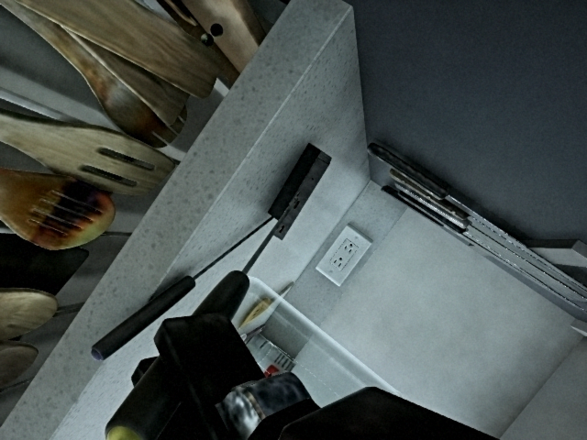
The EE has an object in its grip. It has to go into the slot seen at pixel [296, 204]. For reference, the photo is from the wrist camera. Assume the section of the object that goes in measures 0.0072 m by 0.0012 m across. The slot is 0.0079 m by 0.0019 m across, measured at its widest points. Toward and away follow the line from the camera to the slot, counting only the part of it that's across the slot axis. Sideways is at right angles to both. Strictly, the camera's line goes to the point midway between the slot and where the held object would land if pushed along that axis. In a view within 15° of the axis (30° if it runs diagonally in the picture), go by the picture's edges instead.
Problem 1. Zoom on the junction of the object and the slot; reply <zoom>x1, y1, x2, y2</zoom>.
<zoom>240, 140, 340, 240</zoom>
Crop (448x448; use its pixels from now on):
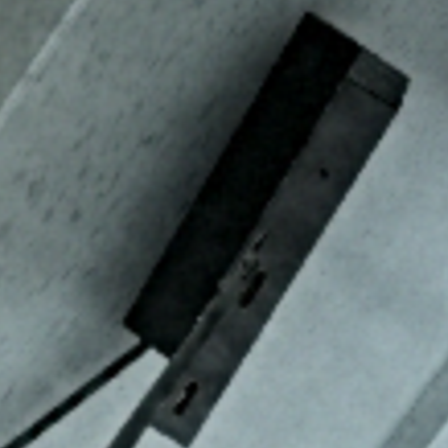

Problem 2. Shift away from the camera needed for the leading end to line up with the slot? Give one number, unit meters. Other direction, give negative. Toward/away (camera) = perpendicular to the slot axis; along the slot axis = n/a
0.0099

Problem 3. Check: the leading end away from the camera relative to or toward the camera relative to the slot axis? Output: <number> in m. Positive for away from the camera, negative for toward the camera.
-0.0099

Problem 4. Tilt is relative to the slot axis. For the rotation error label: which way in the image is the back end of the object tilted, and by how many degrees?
Left, 2°

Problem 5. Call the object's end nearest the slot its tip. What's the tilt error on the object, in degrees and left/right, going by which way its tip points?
2° right

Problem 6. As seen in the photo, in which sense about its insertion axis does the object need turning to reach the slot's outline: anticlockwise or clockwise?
clockwise
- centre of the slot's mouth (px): [252, 289]
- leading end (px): [262, 246]
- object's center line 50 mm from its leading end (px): [205, 327]
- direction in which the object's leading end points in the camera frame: [0.18, -0.30, 0.94]
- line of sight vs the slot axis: 18°
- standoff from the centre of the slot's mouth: 0.0065 m
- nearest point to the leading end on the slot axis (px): [247, 299]
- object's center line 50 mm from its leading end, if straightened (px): [214, 331]
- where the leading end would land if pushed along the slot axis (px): [267, 237]
